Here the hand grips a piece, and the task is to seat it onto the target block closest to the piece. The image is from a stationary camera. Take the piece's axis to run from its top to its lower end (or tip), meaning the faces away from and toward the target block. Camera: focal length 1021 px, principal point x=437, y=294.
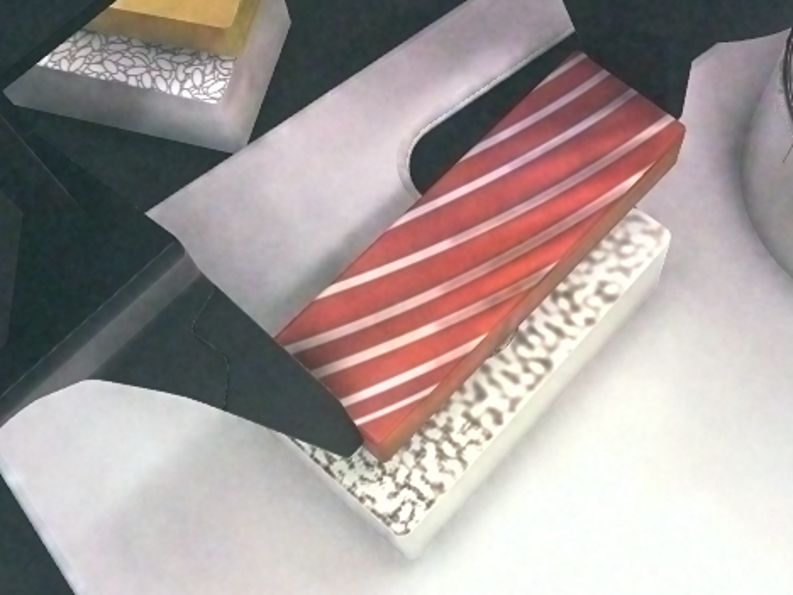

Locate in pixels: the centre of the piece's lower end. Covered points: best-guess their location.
x=485, y=262
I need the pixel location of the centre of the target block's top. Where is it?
x=462, y=312
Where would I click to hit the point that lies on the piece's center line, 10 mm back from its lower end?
x=484, y=235
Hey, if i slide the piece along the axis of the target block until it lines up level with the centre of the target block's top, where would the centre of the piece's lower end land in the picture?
x=485, y=268
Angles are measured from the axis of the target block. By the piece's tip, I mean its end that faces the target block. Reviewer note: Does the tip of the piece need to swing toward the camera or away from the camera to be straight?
The tip needs to swing 2° away from the camera.
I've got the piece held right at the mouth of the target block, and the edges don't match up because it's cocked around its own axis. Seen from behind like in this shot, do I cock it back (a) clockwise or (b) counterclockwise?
b
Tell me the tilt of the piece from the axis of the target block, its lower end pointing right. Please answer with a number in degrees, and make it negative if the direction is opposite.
1
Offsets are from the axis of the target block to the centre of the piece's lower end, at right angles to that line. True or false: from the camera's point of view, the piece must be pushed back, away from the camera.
False
